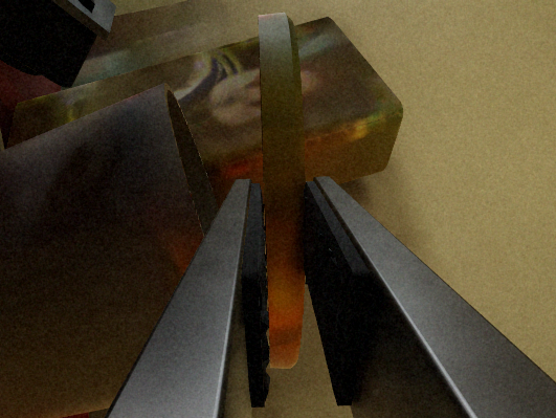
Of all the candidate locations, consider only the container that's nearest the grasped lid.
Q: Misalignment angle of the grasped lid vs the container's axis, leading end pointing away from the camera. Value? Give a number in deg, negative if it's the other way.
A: 3
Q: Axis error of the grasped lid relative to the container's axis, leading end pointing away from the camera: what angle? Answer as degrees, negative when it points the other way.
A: 3
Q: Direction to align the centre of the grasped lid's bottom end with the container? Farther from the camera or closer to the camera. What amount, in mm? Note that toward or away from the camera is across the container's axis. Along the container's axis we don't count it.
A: Can't tell exactly from this view: probably between 2.0 mm farther and 25.0 mm farther. A closer look or another angle would help.
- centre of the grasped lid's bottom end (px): (264, 217)
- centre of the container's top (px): (224, 245)
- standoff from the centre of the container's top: 21.2 mm
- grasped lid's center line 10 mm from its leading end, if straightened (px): (286, 210)
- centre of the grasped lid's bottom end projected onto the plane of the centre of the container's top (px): (218, 231)
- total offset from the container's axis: 9.2 mm
